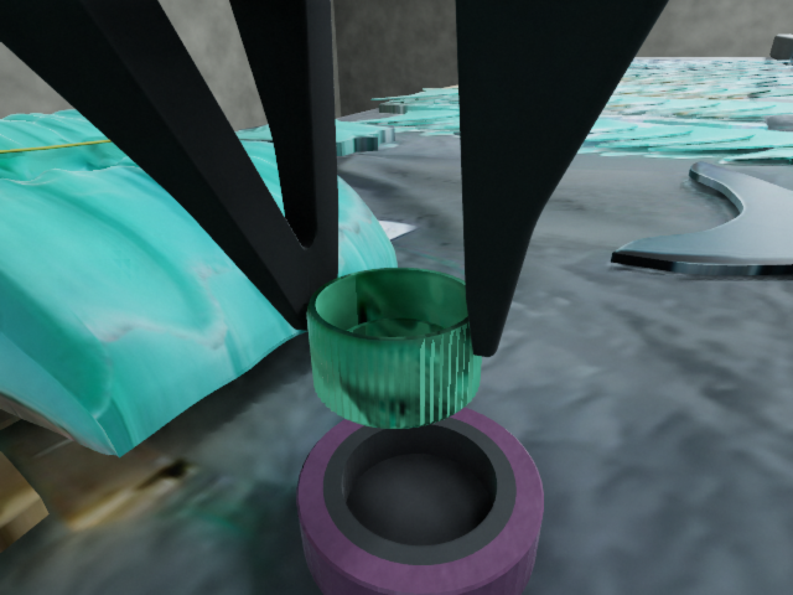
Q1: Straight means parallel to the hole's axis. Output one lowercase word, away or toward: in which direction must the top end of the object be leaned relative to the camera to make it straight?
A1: toward
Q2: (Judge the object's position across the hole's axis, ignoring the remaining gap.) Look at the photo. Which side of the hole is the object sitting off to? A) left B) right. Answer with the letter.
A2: A
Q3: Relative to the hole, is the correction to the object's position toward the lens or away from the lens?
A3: Away from the lens
